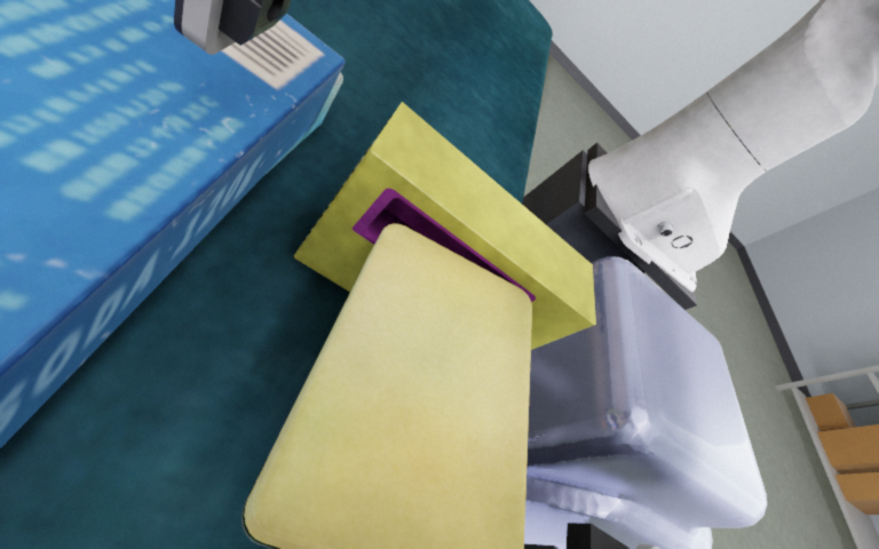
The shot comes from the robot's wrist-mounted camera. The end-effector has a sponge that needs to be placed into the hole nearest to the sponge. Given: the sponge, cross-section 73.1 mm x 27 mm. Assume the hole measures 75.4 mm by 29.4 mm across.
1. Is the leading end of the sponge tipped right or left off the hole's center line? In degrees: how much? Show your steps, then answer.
Leading end at [450, 273]
50 mm back along its center line: [426, 368]
If it were straight, that would be at [423, 371]
The difference has a component of 2.1 px right
At about 2.73 px/mm, that's 2.1 / 2.73 = 0.8 mm
Its rear end leans asin(0.8 / 50) = 1° that way, so its leading end points left
Final answer: Left, 1°
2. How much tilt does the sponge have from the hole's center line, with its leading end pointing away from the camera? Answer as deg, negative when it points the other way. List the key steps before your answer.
Leading end at [450, 273]
50 mm back along its center line: [426, 368]
If it were straight, that would be at [423, 371]
The difference has a component of 3.5 px toward the camera
At about 1.26 px/mm, that's 3.5 / 1.26 = 2.8 mm
Its rear end leans asin(2.8 / 50) = 3° that way, so its leading end points away from the camera
Final answer: 3
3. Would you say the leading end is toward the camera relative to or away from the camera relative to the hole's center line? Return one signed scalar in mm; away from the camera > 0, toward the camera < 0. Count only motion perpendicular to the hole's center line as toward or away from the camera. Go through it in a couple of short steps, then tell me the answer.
Leading end at [450, 273], hole at [446, 264]
Gap along the axis ≈ 2.3 mm
Pushed straight in, it lands at [451, 270]
Its miss has a component of 4.2 px away from the camera
Scale that way ≈ 1.47 px/mm
Offset = 4.2 / 1.47 = 2.9 mm
Final answer: 2.9
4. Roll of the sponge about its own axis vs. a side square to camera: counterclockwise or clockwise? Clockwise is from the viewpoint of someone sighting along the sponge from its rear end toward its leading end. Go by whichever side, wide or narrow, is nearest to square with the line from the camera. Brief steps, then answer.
Across its leading end, its midline runs from [385, 239] to [510, 305]
Square to the camera, that would run from [380, 256] to [521, 291]
So it's rolled about 19° clockwise
Final answer: Clockwise
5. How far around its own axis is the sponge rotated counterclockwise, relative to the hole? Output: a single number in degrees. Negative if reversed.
10
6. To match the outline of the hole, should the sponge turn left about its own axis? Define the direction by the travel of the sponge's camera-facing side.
No
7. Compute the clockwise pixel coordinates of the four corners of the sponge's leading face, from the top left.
[397, 219], [528, 290], [495, 319], [375, 257]
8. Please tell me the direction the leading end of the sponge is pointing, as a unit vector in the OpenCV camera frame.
[0.20, -0.69, 0.70]
